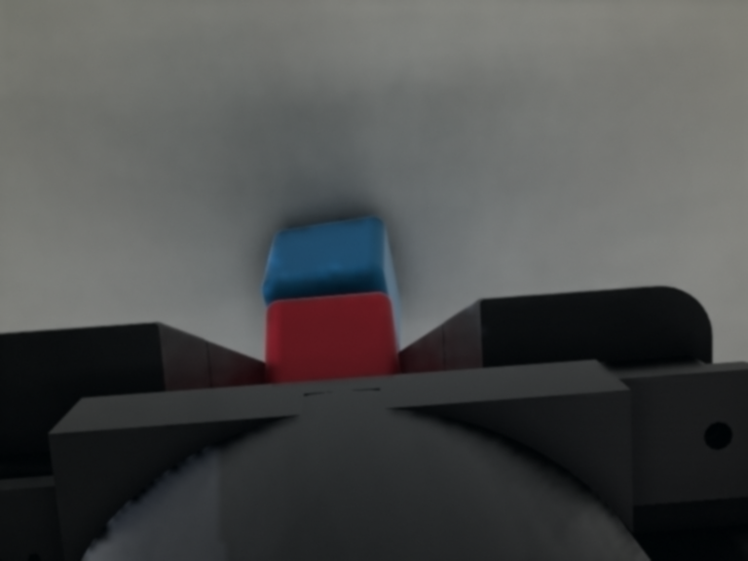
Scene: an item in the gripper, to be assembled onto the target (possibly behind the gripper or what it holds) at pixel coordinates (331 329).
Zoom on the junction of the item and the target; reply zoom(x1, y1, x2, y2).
zoom(210, 170, 480, 440)
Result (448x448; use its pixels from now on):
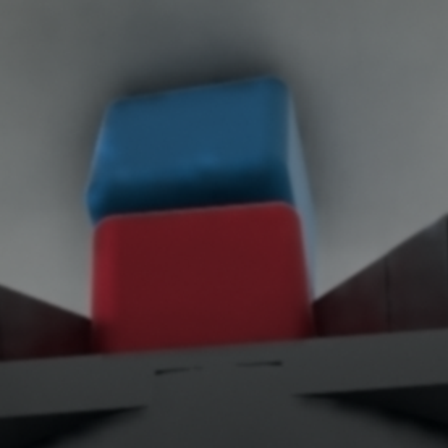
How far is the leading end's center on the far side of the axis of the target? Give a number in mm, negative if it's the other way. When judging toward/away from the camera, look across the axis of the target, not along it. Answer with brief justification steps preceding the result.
Leading end at (203, 277), target at (201, 263)
Gap along the axis ≈ 5.5 mm
Pushed straight on, it lands at (205, 252)
Its miss has a component of 11.5 px nearer to the camera
Scale that way ≈ 6.4 px/mm
Offset = 11.5 / 6.4 = 1.8 mm
=> -1.8
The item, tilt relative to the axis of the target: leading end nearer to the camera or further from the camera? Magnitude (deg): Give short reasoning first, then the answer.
Leading end at (203, 277)
10 mm back along its center line: (206, 336)
If it were straight, that would be at (197, 325)
The difference has a component of 11.1 px further from the camera
At about 6.66 px/mm, that's 11.1 / 6.66 = 1.7 mm
Its tail end leans asin(1.7 / 10) = 10° that way, so its leading end points nearer to the camera
=> Nearer, 10 degrees
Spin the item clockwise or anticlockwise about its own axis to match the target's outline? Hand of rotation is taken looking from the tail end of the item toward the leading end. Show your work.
Across its leading end, its midline runs from (105, 285) to (299, 269)
Matched to the target, that would run from (108, 293) to (298, 260)
So it's rolled about 8° clockwise
=> Anticlockwise
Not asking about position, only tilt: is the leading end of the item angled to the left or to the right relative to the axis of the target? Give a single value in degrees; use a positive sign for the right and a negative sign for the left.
-7
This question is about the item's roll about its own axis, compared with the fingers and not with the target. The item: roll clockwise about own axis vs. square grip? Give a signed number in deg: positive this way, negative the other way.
-1
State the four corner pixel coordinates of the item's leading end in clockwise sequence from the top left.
(92, 209), (296, 193), (303, 338), (117, 353)
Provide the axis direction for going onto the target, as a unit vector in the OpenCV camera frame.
[0.02, -0.52, 0.85]
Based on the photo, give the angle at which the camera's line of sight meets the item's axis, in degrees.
45 degrees
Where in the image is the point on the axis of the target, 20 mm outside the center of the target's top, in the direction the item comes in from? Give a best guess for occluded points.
(190, 360)
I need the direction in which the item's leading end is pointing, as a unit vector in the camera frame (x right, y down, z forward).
[-0.07, -0.66, 0.74]
